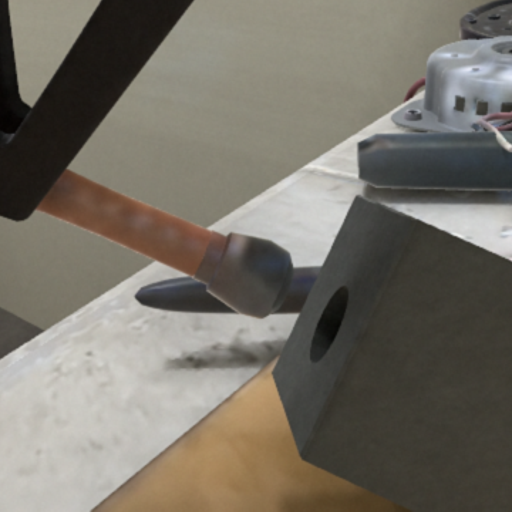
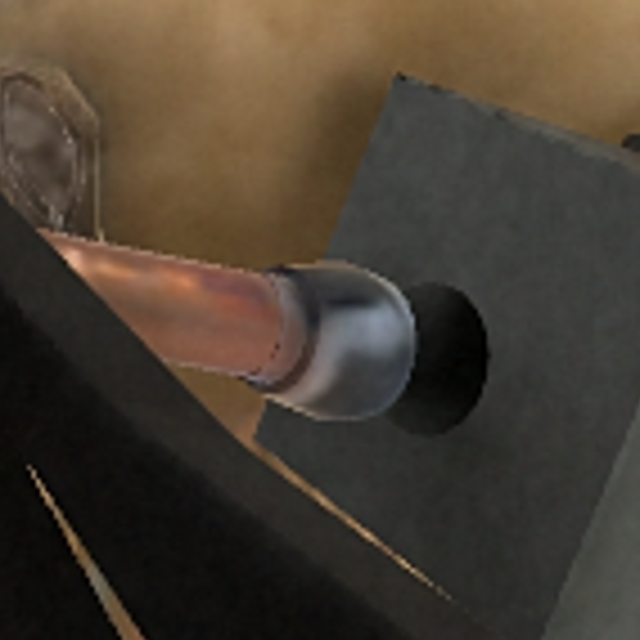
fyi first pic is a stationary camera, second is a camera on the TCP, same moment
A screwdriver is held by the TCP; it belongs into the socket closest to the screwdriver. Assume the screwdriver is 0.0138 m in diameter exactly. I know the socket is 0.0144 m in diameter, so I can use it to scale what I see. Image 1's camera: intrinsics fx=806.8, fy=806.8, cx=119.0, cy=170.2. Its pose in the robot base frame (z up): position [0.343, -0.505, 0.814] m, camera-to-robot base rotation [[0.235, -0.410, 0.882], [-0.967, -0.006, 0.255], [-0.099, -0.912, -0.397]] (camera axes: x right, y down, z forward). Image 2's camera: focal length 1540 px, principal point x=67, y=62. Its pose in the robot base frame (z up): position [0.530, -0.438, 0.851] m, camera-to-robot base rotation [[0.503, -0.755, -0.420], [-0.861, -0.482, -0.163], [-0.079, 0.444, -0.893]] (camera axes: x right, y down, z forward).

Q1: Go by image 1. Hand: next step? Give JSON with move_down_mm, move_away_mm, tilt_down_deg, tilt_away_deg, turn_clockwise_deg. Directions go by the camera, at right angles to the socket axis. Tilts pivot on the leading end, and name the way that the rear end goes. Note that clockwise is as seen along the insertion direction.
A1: {"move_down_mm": 2.3, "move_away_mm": -0.3, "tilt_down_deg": -1, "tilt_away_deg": 0, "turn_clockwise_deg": 0}
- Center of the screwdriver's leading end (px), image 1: x=284, y=289
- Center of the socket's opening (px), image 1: x=328, y=324
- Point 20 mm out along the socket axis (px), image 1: x=223, y=276
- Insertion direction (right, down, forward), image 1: [0.91, 0.41, -0.05]
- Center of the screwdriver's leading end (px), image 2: x=377, y=349
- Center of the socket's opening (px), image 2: x=427, y=358
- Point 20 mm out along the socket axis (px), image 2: x=272, y=328
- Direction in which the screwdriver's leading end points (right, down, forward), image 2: [0.82, 0.23, 0.53]
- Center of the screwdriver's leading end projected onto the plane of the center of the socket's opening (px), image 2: x=446, y=362
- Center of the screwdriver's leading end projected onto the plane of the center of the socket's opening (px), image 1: x=333, y=311
